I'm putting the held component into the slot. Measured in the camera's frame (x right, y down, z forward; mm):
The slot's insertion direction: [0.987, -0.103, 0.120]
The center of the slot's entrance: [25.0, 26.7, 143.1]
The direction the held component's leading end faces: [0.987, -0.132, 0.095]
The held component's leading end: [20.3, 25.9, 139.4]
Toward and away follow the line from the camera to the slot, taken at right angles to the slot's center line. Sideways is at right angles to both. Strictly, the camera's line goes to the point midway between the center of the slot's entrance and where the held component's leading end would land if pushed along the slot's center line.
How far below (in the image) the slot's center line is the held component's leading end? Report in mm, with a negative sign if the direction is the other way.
-0.7

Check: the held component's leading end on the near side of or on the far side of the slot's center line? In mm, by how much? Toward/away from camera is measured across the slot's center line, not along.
3.3 mm to the near side

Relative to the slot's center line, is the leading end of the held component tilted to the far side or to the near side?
Near side

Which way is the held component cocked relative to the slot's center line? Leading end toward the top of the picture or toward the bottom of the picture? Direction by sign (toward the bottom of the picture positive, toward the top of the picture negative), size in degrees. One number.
-1.3
